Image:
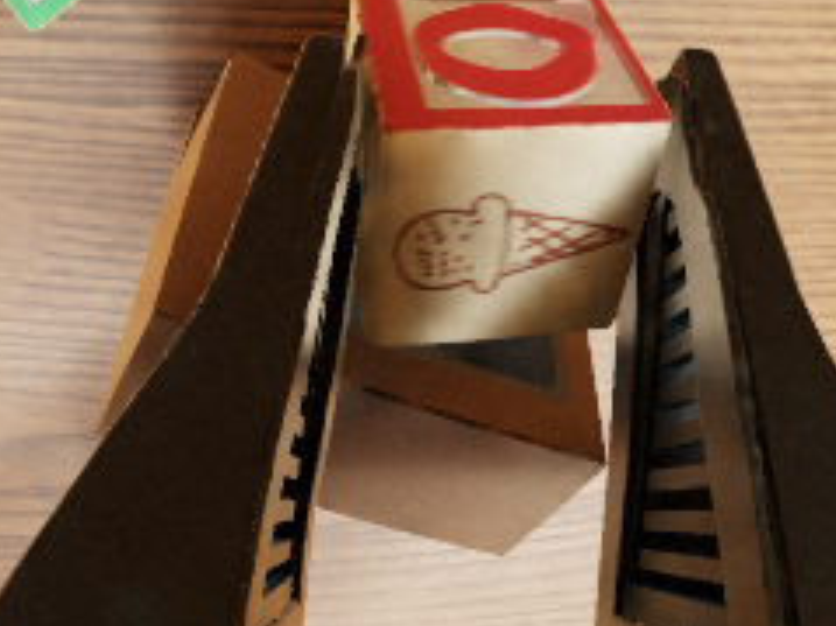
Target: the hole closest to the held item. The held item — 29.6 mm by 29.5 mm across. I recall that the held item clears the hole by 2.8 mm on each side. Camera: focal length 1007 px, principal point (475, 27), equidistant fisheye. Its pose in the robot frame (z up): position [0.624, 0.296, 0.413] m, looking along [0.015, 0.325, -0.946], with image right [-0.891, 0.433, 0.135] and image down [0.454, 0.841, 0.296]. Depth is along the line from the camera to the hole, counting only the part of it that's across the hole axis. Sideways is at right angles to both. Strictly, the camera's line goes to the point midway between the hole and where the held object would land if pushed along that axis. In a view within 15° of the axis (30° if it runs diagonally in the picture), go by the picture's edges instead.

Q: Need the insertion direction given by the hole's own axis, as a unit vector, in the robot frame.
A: [0.79, 0.57, -0.25]
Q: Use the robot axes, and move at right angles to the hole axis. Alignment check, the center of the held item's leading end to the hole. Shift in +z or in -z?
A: -z
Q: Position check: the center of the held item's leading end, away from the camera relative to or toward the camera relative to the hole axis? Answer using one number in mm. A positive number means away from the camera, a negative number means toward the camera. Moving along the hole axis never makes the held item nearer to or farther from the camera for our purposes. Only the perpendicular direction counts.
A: -15.2
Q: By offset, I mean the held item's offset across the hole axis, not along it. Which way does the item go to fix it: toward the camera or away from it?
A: Away from the camera, 15.2 mm.
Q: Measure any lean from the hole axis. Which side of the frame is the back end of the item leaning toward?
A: Left
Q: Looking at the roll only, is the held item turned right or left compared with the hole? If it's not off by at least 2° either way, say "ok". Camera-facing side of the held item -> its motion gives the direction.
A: Right
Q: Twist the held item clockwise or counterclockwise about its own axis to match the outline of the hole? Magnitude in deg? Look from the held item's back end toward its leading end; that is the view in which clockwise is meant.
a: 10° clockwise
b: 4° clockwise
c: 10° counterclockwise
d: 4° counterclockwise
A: a
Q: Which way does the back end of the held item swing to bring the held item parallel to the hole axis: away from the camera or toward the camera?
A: Away
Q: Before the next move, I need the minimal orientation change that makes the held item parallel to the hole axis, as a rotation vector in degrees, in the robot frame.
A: [-4, -4, -22]
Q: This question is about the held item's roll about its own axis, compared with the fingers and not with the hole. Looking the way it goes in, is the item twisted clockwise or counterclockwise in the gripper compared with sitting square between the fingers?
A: It's twisted counterclockwise in the gripper.
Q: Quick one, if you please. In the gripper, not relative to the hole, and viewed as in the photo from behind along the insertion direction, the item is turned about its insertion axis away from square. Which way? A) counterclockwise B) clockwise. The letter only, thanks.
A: A
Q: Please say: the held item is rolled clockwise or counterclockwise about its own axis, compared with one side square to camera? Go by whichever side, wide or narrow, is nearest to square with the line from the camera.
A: Counterclockwise
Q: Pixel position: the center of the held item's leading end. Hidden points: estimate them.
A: (469, 252)
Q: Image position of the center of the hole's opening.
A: (444, 263)
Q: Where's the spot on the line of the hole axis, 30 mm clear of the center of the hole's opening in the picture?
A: (554, 114)
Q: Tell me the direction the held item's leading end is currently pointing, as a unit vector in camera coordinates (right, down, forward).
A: [-0.12, 0.86, 0.50]
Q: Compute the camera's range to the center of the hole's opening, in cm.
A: 14.6 cm
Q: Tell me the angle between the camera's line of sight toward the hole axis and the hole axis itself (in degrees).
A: 52°
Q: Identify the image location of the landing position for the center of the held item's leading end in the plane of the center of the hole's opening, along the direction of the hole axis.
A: (412, 326)
